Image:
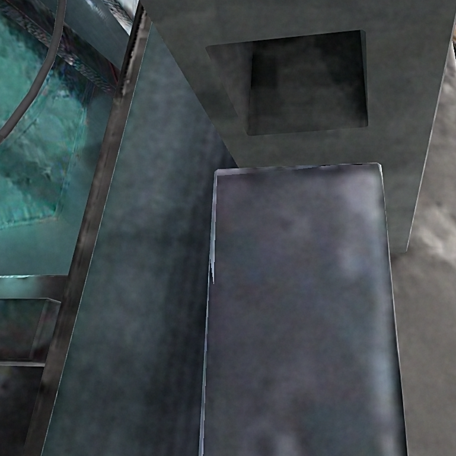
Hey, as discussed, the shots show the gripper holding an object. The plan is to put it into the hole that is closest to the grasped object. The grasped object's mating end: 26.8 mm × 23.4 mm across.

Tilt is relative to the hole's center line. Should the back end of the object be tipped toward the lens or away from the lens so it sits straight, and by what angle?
Toward the lens, 13°
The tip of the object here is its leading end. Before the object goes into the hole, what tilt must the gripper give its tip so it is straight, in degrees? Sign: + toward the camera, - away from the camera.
-13°
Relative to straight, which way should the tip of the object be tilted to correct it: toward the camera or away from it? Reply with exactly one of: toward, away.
away
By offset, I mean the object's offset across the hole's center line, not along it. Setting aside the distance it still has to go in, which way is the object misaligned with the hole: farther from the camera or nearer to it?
Nearer
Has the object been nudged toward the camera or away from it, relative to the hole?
Toward it
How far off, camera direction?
0.7 mm too close to the camera.
